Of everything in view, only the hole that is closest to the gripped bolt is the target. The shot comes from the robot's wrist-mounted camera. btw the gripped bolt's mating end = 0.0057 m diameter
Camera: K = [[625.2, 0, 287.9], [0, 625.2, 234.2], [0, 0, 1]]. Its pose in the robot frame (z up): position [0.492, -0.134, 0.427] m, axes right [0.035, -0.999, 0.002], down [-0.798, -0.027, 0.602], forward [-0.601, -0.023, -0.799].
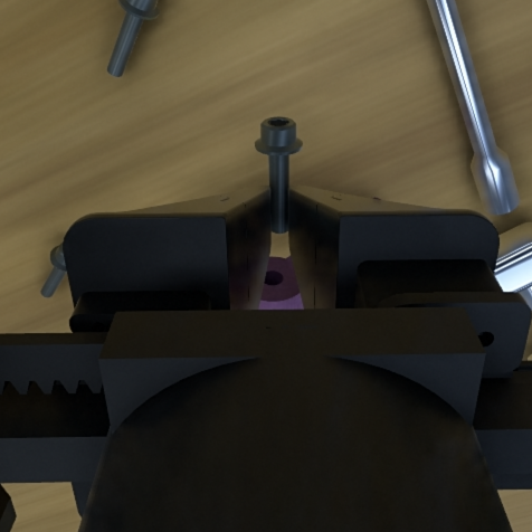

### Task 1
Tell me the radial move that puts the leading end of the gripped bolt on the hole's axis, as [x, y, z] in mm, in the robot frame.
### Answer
[0.0, 1.9, -6.9]

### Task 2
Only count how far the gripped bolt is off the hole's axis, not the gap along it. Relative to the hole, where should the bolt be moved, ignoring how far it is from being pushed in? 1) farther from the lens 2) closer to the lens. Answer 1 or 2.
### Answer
1

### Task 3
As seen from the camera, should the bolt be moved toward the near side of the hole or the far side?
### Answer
far

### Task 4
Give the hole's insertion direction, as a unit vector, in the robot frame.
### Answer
[-1.00, 0.00, 0.00]

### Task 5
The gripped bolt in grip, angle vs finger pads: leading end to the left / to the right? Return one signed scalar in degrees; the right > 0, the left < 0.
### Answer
0

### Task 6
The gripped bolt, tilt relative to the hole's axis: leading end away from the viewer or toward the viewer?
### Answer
toward

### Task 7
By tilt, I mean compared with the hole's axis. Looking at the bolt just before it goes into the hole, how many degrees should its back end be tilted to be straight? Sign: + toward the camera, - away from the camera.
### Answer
+6°

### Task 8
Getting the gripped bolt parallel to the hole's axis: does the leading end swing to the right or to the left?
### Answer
left

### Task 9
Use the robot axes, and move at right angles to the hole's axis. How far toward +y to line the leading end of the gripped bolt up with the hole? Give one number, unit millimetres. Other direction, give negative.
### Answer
2

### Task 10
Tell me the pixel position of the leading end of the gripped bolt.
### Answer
(279, 229)

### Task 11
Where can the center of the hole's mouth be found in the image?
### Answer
(272, 278)

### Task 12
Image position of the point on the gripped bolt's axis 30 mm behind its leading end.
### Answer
(278, 132)

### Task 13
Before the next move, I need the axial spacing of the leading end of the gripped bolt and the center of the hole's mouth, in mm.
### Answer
25 mm

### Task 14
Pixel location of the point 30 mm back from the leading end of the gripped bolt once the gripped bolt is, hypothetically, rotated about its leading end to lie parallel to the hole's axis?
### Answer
(282, 138)

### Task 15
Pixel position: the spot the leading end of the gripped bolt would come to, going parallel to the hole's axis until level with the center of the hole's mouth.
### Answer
(277, 292)
